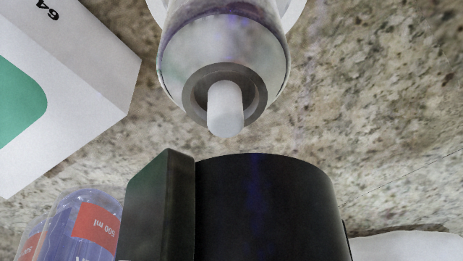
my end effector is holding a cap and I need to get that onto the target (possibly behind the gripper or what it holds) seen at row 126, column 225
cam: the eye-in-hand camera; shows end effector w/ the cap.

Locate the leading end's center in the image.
(243, 202)

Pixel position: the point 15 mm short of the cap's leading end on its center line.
(247, 254)

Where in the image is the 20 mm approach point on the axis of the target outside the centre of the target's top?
(227, 173)

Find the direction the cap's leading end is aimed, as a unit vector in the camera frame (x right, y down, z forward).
[-0.05, -0.79, 0.61]

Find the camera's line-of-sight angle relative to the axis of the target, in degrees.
42 degrees

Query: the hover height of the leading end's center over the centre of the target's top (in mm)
23.9 mm

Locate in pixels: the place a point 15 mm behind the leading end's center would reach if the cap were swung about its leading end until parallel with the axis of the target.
(246, 250)

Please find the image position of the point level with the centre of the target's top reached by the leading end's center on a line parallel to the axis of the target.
(239, 144)

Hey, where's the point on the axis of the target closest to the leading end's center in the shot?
(227, 184)

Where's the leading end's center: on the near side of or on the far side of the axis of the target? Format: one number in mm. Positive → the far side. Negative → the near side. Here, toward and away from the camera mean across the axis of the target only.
8.4

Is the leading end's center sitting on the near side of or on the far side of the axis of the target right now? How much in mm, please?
Far side, 8.4 mm

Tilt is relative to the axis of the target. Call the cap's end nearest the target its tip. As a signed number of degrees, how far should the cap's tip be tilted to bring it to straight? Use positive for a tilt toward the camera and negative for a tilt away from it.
-10°

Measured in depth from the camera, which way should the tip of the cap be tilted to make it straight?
Away from the camera

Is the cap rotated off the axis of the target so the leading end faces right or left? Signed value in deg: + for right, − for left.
-1

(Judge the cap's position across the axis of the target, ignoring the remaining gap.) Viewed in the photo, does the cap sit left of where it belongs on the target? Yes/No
No
